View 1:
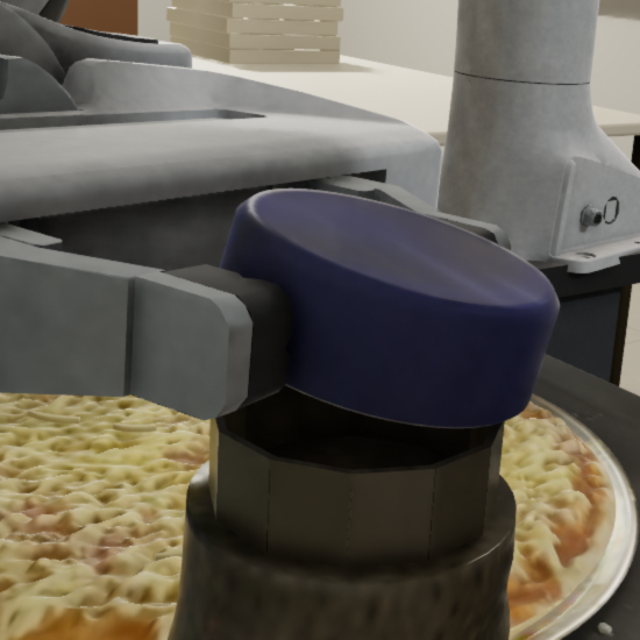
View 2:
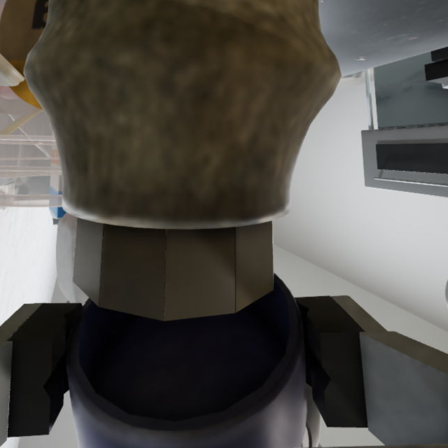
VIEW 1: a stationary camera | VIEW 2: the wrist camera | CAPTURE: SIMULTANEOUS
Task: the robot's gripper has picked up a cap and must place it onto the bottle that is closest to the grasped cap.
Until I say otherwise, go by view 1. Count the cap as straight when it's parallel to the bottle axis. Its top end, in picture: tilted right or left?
right

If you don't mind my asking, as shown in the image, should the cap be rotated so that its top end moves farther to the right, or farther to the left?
Its top end should move 13° farther to the left.

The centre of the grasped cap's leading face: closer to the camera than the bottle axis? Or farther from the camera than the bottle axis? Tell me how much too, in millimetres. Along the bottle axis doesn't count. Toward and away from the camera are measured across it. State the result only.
1.8 mm farther

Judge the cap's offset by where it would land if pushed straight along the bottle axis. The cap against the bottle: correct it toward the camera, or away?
toward the camera
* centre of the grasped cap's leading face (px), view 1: [370, 350]
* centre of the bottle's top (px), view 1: [359, 408]
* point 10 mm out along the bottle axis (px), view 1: [362, 353]
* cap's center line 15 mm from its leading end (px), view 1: [395, 270]
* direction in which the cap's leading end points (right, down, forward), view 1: [-0.29, 0.92, 0.25]
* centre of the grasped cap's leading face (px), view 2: [184, 303]
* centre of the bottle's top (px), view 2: [176, 262]
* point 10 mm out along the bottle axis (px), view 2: [175, 303]
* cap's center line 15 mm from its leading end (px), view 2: [189, 357]
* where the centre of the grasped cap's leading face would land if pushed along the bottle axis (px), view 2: [185, 262]
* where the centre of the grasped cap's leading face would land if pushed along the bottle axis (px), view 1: [367, 404]
